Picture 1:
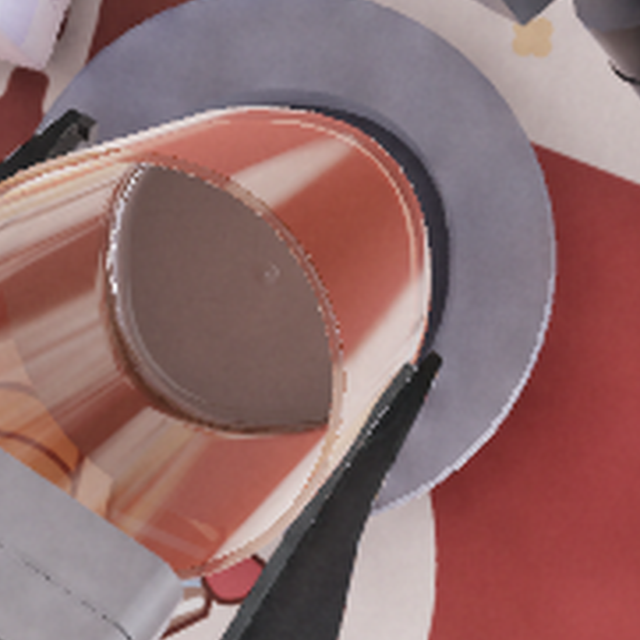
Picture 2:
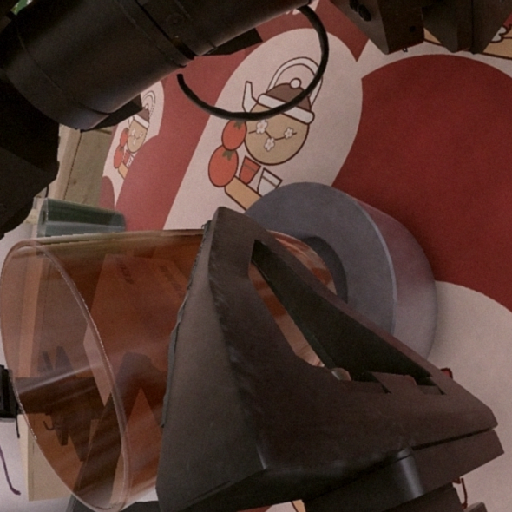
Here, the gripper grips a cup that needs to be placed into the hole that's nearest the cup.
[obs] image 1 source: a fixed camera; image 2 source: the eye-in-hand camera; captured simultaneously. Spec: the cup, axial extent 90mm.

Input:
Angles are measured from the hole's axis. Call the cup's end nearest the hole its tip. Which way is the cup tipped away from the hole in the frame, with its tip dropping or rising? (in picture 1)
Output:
rising
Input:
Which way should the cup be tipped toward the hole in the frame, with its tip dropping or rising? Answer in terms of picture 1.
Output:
dropping
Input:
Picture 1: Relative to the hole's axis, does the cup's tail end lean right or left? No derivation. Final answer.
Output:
left
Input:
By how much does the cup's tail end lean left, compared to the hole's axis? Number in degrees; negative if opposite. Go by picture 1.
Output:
10
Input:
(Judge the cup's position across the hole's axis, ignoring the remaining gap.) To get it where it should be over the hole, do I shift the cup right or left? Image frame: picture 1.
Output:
right
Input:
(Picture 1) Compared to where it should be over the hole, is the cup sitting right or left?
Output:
left
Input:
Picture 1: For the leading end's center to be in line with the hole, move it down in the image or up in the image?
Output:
up
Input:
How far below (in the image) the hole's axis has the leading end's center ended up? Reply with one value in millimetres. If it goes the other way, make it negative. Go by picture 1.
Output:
4.0
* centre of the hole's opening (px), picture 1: (280, 256)
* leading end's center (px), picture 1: (268, 271)
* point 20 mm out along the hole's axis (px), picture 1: (273, 246)
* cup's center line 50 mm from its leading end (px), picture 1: (196, 321)
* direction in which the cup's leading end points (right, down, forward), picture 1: [0.10, -0.16, 0.98]
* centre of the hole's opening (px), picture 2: (281, 305)
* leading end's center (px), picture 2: (264, 310)
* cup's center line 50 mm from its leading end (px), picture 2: (168, 342)
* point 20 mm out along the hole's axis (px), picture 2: (245, 302)
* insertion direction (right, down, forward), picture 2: [0.82, 0.01, 0.58]
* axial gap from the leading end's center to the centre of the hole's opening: 12.9 mm
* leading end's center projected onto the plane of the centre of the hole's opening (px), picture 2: (287, 311)
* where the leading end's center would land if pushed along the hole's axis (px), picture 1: (273, 276)
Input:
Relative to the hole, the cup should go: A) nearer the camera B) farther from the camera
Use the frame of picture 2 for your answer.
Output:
B
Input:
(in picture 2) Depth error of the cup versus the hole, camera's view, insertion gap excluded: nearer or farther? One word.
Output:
nearer
